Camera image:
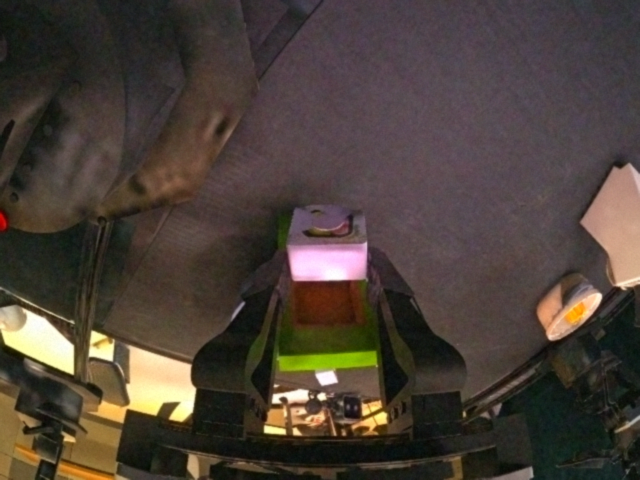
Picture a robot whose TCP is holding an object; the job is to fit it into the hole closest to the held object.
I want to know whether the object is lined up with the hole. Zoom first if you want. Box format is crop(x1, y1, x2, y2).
crop(240, 190, 400, 350)
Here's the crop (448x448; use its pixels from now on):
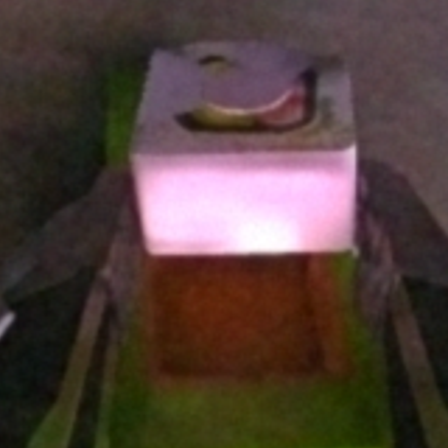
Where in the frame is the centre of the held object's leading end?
[252, 186]
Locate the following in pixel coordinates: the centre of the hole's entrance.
[241, 299]
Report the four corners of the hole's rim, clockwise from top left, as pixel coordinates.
[149, 235], [312, 232], [345, 369], [157, 377]
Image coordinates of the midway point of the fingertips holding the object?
[248, 179]
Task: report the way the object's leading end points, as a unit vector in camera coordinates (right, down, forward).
[0.07, 0.82, 0.57]
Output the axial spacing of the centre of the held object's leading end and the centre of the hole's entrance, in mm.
33
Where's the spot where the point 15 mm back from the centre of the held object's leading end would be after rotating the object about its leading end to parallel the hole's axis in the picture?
[259, 125]
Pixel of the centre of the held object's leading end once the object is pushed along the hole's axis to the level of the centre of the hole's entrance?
[238, 299]
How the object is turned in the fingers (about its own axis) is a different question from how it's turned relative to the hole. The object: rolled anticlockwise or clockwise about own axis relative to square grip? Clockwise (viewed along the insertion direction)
clockwise
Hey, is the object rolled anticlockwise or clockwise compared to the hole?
clockwise
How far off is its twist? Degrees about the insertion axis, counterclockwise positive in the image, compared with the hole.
-9.2
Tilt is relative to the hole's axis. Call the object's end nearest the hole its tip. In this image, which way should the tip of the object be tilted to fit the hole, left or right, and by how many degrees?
Left, 8.6 degrees
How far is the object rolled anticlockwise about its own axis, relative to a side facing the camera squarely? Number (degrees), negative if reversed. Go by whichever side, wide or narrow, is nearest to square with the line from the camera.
-4.5
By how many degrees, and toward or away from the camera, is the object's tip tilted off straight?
3.0 degrees, toward the camera.
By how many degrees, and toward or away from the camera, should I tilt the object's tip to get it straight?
3.0 degrees, away from the camera.
